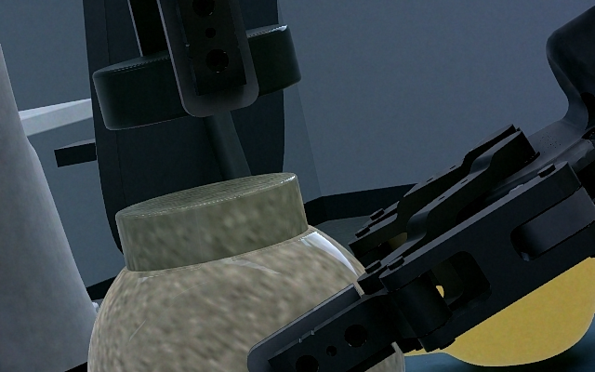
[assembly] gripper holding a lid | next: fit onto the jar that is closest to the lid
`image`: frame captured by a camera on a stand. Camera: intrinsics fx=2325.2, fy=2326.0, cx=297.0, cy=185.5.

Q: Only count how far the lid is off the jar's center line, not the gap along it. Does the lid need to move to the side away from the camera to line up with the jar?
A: No
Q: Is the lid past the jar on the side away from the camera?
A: Yes
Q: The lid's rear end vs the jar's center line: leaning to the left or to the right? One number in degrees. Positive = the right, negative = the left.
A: -2
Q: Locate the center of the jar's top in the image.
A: (205, 193)
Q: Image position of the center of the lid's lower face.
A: (204, 105)
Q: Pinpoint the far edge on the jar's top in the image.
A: (203, 184)
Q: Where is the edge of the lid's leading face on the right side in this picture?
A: (302, 80)
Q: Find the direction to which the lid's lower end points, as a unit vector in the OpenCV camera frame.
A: [0.24, 0.96, 0.11]
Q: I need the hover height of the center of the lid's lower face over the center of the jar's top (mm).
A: 24.4
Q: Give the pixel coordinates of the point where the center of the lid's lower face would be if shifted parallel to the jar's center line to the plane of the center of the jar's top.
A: (222, 184)
